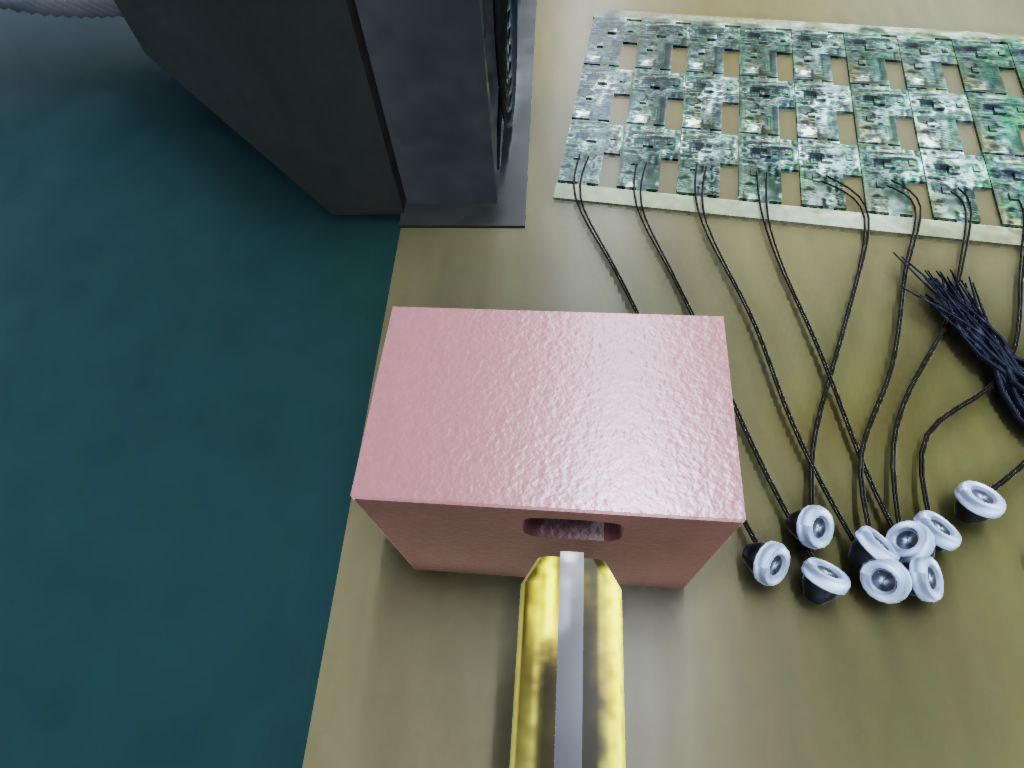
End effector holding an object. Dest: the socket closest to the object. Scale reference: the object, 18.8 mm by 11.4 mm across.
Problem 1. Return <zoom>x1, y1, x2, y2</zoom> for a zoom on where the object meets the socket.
<zoom>440, 288, 920, 768</zoom>
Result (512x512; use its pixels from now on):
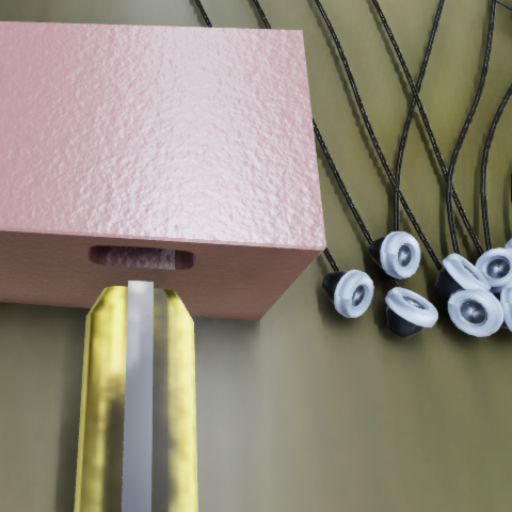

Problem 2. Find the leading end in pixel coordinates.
(139, 290)

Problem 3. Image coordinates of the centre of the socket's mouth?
(141, 257)

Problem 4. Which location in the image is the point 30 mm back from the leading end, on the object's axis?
(136, 479)

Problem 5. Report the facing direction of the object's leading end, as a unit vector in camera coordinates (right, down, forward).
[0.07, -0.86, 0.51]

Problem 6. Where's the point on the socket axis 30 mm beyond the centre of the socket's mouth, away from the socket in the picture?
(135, 421)

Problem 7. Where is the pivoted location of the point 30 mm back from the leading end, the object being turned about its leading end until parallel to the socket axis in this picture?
(133, 479)

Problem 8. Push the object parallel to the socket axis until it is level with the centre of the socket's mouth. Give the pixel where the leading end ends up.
(141, 242)

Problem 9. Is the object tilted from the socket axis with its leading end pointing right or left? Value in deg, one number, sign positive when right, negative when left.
-1

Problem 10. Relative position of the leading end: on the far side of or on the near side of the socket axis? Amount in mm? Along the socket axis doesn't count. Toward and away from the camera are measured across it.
Near side, 10.2 mm
